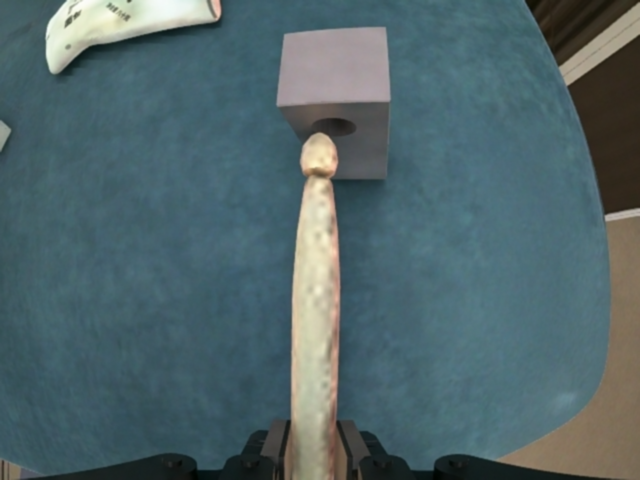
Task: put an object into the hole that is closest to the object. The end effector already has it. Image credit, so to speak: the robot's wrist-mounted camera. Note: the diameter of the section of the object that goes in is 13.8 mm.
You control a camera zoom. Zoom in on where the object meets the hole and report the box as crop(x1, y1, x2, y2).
crop(240, 80, 420, 260)
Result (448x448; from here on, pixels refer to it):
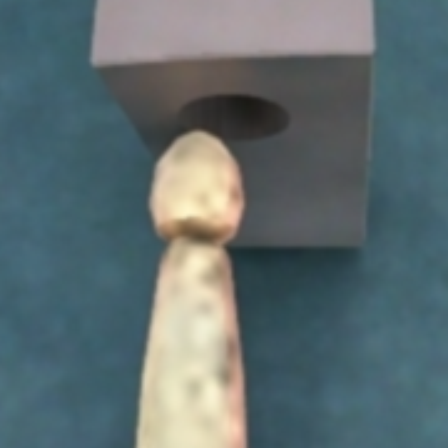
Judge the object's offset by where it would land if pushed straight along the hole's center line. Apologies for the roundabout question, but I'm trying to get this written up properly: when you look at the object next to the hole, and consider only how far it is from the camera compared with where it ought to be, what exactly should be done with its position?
Move it closer to the camera
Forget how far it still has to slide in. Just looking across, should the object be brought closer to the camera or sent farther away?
closer
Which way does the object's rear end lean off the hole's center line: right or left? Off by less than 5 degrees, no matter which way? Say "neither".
neither
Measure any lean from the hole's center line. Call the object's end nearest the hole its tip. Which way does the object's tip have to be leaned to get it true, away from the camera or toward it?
Toward
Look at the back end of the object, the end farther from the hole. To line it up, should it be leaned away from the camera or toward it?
Away
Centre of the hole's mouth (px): (233, 119)
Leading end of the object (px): (198, 133)
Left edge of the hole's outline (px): (176, 117)
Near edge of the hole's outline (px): (235, 94)
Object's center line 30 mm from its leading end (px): (193, 324)
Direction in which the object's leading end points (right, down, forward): [0.02, -0.99, 0.14]
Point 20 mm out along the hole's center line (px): (230, 246)
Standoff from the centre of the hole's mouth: 1.4 mm
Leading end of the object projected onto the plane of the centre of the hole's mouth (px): (198, 125)
